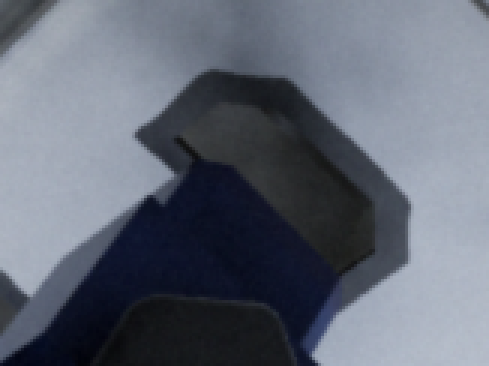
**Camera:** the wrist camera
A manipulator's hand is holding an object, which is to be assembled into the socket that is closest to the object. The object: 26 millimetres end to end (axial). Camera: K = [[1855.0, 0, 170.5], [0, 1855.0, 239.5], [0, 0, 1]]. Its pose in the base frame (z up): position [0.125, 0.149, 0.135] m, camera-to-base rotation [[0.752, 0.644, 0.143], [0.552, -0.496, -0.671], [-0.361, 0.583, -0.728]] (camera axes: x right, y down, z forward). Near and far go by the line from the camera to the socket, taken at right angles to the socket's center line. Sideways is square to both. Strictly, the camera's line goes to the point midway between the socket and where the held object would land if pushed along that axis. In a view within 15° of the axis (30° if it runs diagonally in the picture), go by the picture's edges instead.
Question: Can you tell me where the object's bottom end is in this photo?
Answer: (256, 242)
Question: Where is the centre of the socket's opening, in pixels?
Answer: (285, 186)
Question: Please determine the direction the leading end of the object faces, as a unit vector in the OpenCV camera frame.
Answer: [0.43, -0.59, 0.68]
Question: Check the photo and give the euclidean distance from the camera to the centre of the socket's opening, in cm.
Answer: 15.6 cm
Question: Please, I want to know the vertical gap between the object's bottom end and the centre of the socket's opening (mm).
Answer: 10
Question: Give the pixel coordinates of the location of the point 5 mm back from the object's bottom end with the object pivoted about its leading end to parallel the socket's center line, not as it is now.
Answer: (235, 279)
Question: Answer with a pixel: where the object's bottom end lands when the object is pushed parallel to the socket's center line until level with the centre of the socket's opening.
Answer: (293, 174)
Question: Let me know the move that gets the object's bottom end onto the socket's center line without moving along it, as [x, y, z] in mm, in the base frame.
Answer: [0.2, -1.5, 0.0]
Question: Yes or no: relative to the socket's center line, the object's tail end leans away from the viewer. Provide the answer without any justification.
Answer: yes
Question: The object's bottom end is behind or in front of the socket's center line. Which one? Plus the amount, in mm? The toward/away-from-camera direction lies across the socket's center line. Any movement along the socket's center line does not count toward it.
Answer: 2 mm in front
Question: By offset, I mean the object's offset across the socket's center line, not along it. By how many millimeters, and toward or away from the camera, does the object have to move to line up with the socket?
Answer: 2 mm away from the camera.
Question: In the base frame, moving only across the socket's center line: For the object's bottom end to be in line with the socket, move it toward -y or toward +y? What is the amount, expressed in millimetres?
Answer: 2 mm -y
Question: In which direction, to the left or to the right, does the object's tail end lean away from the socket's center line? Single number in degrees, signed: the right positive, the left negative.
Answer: -3.5
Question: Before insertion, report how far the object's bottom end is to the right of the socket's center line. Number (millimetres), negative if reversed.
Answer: 0
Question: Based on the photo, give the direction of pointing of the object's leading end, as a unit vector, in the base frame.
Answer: [0.04, 0.08, -1.00]
